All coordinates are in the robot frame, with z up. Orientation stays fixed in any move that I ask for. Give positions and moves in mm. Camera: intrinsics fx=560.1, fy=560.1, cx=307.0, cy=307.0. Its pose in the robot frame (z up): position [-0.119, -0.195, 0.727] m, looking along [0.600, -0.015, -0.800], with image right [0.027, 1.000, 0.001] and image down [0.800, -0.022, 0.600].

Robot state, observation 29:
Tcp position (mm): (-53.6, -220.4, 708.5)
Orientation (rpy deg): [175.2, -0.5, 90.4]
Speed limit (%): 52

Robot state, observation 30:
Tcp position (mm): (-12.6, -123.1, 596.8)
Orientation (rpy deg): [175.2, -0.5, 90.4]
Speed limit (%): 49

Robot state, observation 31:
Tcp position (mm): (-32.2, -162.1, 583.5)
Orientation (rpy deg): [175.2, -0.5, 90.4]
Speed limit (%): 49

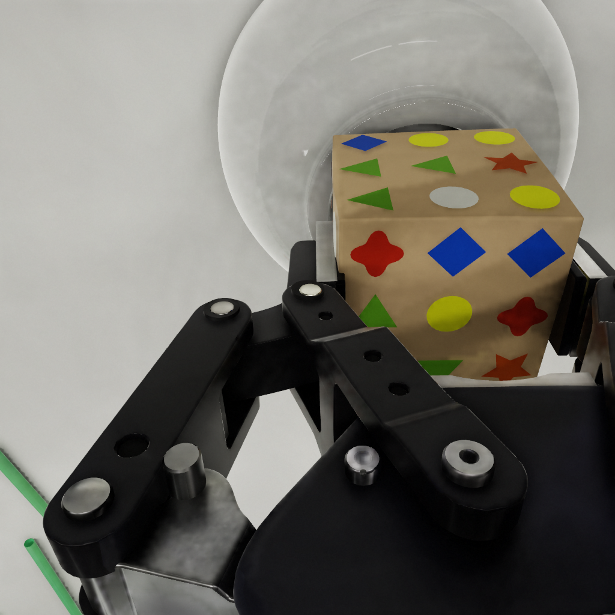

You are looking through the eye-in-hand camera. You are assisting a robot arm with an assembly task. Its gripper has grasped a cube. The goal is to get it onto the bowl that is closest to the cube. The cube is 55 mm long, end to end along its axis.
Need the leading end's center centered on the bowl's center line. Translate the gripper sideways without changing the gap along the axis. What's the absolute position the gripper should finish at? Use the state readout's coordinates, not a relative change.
(-28.5, -160.4, 583.5)
